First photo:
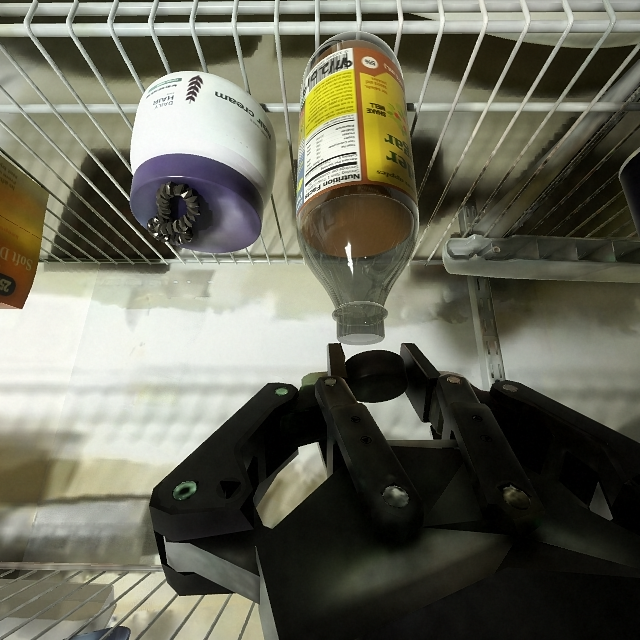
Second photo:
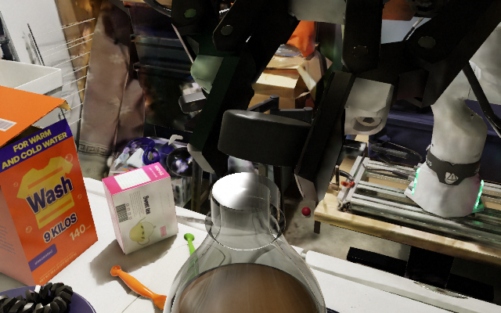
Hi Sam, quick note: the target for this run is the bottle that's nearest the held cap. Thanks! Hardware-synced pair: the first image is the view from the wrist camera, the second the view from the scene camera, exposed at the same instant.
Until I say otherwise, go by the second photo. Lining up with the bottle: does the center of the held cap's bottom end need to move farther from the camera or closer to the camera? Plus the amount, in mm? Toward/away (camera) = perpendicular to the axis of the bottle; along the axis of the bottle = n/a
1 mm farther
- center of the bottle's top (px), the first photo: (360, 340)
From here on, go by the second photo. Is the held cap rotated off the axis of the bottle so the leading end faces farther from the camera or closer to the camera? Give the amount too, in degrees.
18° closer
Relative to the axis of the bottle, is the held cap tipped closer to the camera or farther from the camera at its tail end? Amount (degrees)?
18° farther
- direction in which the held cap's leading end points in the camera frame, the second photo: [-0.17, 0.97, 0.18]
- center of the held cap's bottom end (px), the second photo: (262, 155)
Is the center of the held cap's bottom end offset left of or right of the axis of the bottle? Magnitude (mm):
6 mm right
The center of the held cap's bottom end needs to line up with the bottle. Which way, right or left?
left
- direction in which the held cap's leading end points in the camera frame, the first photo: [-0.02, -0.77, 0.64]
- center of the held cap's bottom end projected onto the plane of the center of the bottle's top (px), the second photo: (262, 190)
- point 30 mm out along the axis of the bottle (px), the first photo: (361, 400)
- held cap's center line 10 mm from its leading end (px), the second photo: (267, 125)
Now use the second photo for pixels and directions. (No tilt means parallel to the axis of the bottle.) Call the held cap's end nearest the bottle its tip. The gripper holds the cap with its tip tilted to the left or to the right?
The tip is tilted to the left.
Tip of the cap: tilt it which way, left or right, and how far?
10° to the right
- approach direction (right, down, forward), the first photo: [0.02, -0.95, 0.33]
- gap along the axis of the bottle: 14 mm
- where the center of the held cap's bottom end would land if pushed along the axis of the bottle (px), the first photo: (372, 339)
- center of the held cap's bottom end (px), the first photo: (373, 366)
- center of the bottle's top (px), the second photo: (244, 189)
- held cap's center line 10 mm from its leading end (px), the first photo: (375, 384)
